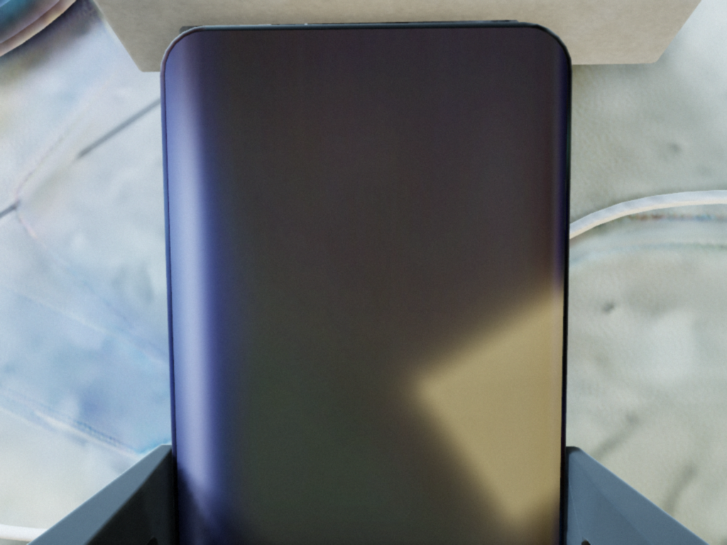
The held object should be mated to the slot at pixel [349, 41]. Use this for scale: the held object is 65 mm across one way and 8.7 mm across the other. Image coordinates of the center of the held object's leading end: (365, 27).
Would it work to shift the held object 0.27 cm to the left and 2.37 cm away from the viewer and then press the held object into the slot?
No. Tilt the held object's tail end 19.2° toward the viewer, pivoting on its leading end. Then make that move, and push it straight in.
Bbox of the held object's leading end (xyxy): [182, 16, 550, 36]
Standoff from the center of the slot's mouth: 1.42 cm
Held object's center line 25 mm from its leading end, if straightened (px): (365, 172)
